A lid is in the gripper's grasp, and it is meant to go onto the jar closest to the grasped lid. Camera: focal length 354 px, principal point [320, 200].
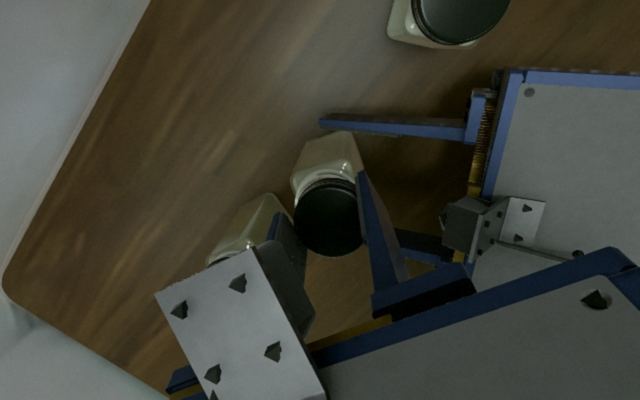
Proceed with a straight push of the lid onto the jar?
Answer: No. Swing the lid's tail end 4° to the right and 6° further from the camera, pivoting on its leading end. Shift the lid 0.38 cm to the left. Then guide it straight on.
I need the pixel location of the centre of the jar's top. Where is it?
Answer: [327, 209]
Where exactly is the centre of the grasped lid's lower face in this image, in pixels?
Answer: [333, 214]
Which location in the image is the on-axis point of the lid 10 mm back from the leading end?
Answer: [331, 221]
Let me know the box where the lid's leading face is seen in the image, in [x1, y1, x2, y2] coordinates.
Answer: [296, 177, 372, 249]
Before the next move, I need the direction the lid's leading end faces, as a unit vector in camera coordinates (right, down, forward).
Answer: [0.14, -0.30, 0.94]
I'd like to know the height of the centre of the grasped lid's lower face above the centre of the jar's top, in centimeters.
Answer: 0.52
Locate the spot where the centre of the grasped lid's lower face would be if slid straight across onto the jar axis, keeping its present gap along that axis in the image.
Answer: [326, 213]
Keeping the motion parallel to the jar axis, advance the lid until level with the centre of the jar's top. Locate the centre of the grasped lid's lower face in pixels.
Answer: [334, 210]
